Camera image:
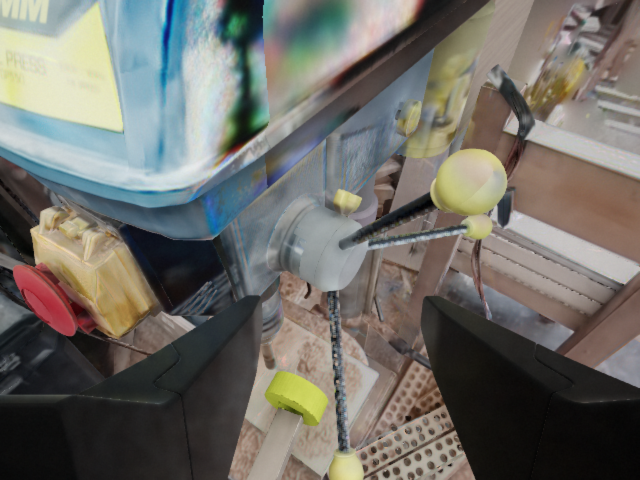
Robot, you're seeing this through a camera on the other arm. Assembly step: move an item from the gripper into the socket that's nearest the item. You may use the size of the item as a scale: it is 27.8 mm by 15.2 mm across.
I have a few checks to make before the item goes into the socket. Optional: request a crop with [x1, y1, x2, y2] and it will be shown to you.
[230, 370, 340, 480]
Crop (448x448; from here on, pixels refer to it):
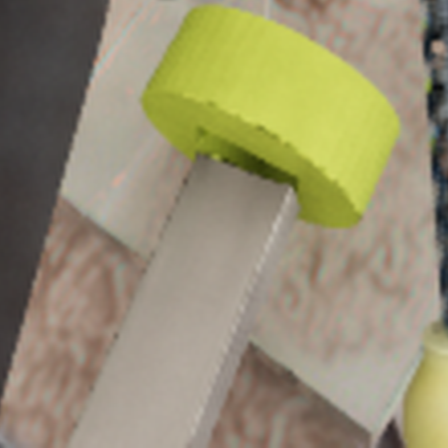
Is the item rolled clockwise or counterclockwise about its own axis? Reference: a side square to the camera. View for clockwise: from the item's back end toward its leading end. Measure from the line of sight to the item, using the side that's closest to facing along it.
Counterclockwise
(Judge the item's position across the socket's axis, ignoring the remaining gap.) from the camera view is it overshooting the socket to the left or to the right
to the right
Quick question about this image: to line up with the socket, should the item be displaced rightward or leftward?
It should be displaced leftward.
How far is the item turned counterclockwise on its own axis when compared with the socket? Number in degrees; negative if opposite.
11.1
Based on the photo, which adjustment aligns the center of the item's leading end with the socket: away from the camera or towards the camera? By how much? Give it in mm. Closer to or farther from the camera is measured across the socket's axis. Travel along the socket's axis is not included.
Unclear from this view: somewhere between 10 mm towards and 7 mm away. A closer look or another angle would help.
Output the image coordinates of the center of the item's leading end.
[249, 180]
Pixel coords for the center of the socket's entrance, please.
[247, 161]
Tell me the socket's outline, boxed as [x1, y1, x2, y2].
[196, 124, 299, 198]
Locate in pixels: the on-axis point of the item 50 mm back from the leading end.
[165, 378]
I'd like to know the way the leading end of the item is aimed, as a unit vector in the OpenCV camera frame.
[0.36, -0.68, 0.63]
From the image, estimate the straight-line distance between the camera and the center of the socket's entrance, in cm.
45.5 cm
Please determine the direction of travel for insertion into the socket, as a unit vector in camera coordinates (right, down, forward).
[0.43, -0.68, 0.60]
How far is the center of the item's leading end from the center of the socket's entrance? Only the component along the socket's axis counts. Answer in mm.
4 mm
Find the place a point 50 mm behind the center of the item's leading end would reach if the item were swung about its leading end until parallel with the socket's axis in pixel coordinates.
[152, 373]
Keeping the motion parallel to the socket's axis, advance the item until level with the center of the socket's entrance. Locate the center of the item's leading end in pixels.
[255, 166]
